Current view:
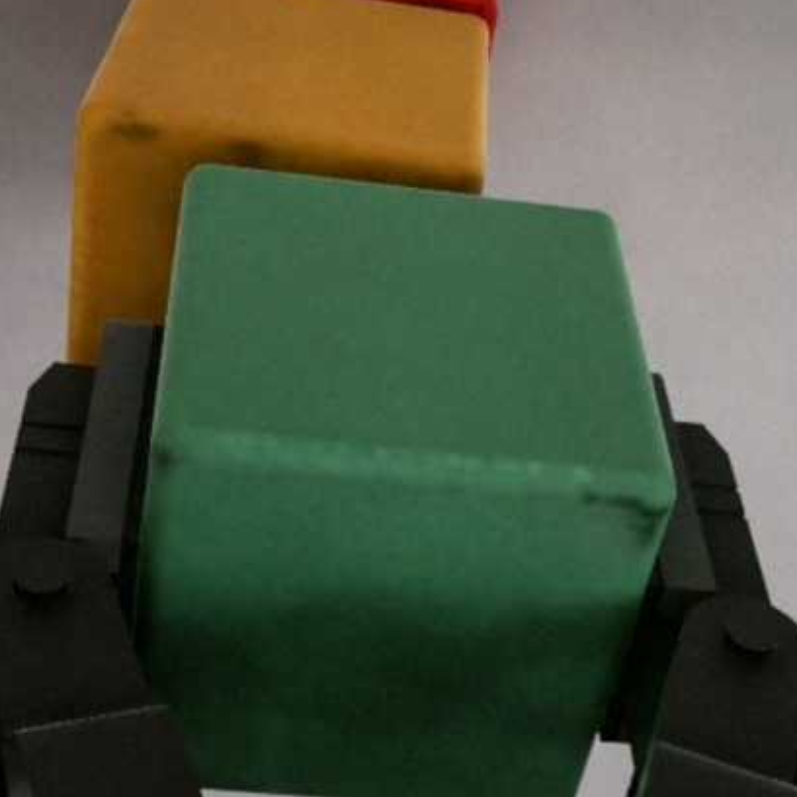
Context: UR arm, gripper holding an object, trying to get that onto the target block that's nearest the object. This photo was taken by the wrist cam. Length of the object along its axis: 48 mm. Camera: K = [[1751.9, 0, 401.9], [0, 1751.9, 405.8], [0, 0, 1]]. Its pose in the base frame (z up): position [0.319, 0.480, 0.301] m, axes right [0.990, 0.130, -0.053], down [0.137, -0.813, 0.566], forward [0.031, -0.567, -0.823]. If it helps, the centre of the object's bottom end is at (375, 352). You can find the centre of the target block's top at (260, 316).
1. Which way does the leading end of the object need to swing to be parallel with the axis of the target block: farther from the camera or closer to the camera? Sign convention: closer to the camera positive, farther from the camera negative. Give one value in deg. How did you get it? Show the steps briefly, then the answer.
Leading end at (375, 352)
30 mm back along its center line: (380, 527)
If it were straight, that would be at (355, 510)
The difference has a component of 12.9 px farther from the camera
At about 7.64 px/mm, that's 12.9 / 7.64 = 1.7 mm
Its rear end leans asin(1.7 / 30) = 3° that way, so its leading end points closer to the camera
Final answer: -3
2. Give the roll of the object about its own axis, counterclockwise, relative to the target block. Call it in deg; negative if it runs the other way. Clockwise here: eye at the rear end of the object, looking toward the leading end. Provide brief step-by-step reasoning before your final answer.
Across its leading end, its midline runs from (173, 331) to (571, 373)
Matched to the target block, that would run from (173, 333) to (571, 371)
So it's rolled about 1° clockwise
Final answer: -1
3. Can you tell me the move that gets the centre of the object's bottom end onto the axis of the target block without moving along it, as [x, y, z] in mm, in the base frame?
[-14.1, -1.7, 0.0]
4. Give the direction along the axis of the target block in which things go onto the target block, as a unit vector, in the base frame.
[0.00, 0.00, -1.00]
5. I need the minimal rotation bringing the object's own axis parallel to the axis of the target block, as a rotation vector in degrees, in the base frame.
[-3, -5, 0]
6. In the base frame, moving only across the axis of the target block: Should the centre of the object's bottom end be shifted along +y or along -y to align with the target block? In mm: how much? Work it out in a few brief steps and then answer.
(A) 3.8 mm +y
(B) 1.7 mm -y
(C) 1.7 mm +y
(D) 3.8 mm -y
Move right ≈ -14.0 mm, along [1.00, -0.04, 0.00]
Move farther from the camera ≈ 2.3 mm, along [-0.04, -1.00, 0.00]
y: -14.0 × -0.04 + 2.3 × -1.0 = -1.7 mm
Final answer: B
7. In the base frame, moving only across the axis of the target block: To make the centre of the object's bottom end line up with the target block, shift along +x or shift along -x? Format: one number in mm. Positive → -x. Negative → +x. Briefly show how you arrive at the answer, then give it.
Move right ≈ -14.0 mm, along [1.00, -0.04, 0.00]
Move farther from the camera ≈ 2.3 mm, along [-0.04, -1.00, 0.00]
x: -14.0 × 1.0 + 2.3 × -0.04 = -14.1 mm
Final answer: 14.1
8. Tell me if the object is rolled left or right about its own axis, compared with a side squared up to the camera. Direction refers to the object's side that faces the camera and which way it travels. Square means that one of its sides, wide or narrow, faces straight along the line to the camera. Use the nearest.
Right
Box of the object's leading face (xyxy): [159, 154, 616, 519]
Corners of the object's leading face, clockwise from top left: (189, 154), (616, 205), (531, 519), (159, 484)
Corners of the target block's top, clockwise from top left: (75, 110), (484, 173), (422, 496), (62, 442)
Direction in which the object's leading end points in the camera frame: [-0.03, -0.62, 0.78]
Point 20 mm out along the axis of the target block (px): (239, 410)
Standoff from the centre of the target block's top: 7.1 mm
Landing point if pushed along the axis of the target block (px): (378, 320)
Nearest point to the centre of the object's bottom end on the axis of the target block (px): (253, 347)
